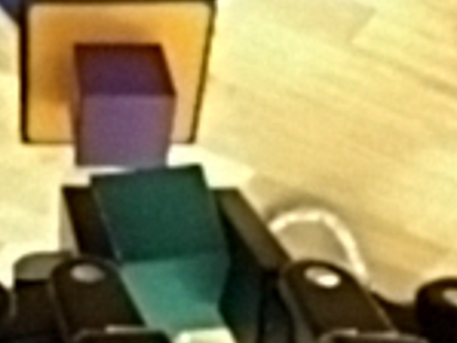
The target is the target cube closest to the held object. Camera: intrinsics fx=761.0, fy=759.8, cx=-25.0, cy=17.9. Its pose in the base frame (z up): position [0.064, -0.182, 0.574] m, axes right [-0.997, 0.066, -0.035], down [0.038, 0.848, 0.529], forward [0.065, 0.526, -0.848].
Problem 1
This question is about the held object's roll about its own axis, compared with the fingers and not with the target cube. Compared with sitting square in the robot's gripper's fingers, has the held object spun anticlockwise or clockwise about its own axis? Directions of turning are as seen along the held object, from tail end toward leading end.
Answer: anticlockwise
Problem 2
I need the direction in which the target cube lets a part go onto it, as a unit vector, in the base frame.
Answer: [0.00, 0.00, -1.00]
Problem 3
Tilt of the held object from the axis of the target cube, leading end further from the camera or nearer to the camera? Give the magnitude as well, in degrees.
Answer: 3° nearer
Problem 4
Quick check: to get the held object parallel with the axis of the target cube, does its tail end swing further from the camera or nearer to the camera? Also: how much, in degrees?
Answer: 3° nearer
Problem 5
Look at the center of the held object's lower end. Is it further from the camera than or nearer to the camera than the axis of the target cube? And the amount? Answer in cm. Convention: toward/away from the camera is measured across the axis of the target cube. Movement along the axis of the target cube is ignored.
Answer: 0.2 cm nearer
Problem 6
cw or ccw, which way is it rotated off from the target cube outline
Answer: ccw
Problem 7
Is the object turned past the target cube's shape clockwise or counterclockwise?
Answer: counterclockwise
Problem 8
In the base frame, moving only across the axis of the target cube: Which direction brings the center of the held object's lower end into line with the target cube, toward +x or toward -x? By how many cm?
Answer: 0.1 cm +x
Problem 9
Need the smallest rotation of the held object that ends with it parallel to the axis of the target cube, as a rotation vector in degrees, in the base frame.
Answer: [3, 0, 0]
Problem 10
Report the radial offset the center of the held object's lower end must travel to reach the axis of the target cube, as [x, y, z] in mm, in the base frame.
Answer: [1.5, 2.2, 0.0]
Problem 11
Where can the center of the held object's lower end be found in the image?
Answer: (147, 204)
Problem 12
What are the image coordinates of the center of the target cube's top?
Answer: (125, 134)
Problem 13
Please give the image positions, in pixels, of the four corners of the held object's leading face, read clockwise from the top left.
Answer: (87, 171), (202, 159), (204, 234), (98, 244)
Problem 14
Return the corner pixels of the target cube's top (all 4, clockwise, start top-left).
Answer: (79, 95), (181, 96), (168, 171), (73, 169)
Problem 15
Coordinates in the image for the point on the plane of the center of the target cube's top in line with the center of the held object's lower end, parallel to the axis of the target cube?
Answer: (131, 127)
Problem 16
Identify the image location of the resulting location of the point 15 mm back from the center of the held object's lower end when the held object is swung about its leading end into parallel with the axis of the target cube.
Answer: (158, 255)
